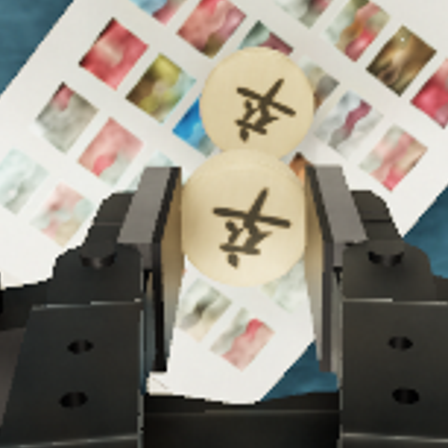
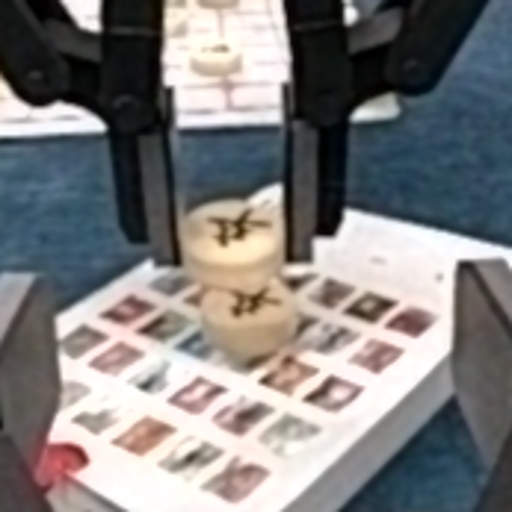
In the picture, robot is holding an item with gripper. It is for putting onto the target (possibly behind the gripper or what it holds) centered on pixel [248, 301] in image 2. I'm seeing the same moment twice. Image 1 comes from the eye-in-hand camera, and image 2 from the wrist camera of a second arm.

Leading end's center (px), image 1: x=243, y=208
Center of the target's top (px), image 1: x=257, y=108
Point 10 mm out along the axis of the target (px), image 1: x=258, y=115
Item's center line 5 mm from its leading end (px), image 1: x=243, y=217
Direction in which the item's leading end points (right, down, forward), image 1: [-0.02, -0.25, 0.97]
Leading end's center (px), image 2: x=233, y=262
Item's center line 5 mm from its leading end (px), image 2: x=233, y=244
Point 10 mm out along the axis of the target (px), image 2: x=247, y=268
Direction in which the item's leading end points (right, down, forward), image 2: [0.03, 0.86, 0.51]
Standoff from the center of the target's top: 21.7 mm
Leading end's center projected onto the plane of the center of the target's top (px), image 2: x=236, y=337
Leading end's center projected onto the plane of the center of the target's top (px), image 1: x=243, y=182
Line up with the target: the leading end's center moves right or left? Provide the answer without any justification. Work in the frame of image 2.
Right
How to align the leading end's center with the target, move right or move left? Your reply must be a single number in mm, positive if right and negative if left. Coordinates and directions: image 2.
3.2
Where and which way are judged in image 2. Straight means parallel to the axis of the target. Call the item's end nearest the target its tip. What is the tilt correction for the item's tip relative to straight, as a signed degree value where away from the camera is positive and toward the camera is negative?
-5°
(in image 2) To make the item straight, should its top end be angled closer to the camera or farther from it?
It should be angled farther from the camera.
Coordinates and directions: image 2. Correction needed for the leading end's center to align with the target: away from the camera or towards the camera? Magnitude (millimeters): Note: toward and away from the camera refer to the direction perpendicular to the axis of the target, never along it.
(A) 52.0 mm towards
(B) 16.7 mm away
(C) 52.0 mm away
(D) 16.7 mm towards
B
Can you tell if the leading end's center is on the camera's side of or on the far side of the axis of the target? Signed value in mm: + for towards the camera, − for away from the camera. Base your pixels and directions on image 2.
16.7
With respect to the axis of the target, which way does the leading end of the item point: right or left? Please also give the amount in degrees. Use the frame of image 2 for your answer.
0°
